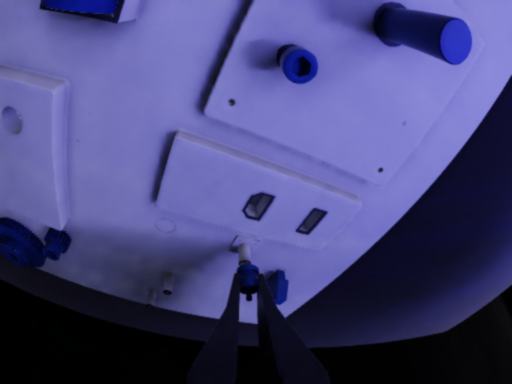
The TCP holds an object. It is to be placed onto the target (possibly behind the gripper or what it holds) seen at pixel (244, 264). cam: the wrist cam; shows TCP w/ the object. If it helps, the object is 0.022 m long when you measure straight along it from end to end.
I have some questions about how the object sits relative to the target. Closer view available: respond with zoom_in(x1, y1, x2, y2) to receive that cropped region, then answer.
zoom_in(200, 220, 300, 320)
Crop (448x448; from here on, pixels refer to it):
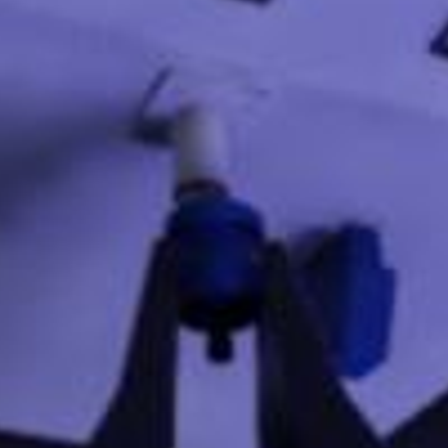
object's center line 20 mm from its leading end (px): (217, 346)
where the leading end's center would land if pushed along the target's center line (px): (211, 183)
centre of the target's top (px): (200, 197)
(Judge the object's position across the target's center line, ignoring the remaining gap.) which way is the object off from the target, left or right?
right
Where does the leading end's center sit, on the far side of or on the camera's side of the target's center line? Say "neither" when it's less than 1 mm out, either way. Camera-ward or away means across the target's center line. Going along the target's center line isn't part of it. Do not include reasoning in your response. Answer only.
camera's side
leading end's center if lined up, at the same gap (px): (202, 237)
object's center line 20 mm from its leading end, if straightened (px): (220, 346)
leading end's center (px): (213, 223)
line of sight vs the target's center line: 56°
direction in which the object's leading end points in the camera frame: [-0.05, -0.64, 0.77]
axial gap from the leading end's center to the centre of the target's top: 7.2 mm
